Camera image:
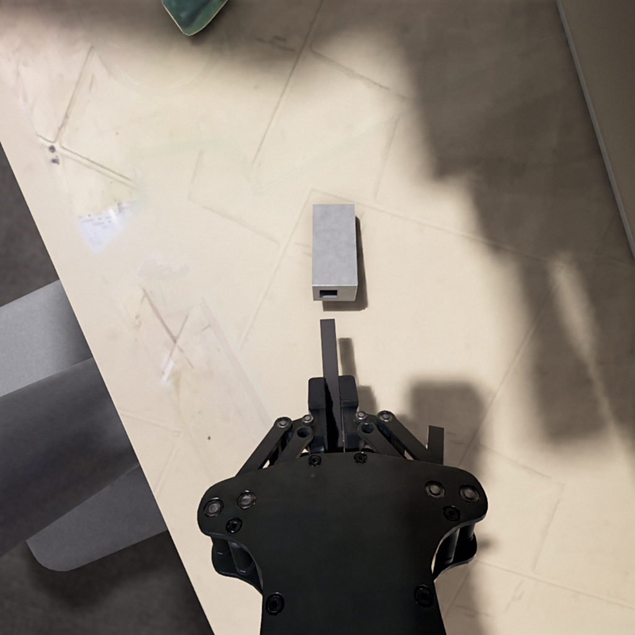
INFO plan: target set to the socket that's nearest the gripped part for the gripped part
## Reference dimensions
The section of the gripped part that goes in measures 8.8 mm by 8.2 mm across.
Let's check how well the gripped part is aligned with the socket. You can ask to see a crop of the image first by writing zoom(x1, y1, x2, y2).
zoom(270, 250, 400, 380)
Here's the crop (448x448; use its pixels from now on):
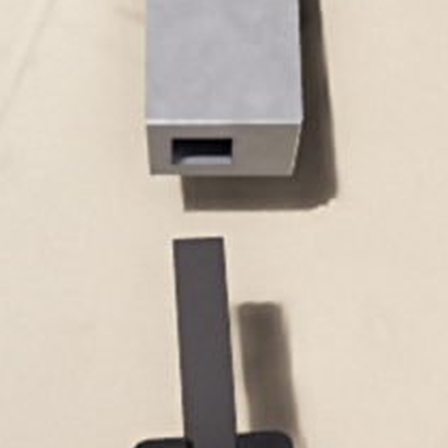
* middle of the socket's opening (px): [201, 151]
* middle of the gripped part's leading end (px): [199, 243]
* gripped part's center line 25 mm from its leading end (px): [207, 410]
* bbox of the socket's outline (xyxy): [170, 137, 233, 164]
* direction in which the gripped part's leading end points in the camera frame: [-0.04, -0.97, 0.25]
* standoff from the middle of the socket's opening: 17.8 mm
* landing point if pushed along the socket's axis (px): [198, 136]
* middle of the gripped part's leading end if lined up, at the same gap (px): [202, 256]

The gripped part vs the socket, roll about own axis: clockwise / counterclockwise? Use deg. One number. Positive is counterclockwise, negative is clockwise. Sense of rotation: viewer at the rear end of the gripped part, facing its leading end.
2

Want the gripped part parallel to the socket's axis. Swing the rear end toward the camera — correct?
yes

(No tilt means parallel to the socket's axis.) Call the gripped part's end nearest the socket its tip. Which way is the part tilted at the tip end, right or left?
Left

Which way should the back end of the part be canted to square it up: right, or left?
It should be canted left.

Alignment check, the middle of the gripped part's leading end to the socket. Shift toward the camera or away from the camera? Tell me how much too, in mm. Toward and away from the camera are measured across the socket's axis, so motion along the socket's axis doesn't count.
away, 5.7 mm
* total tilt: 7°
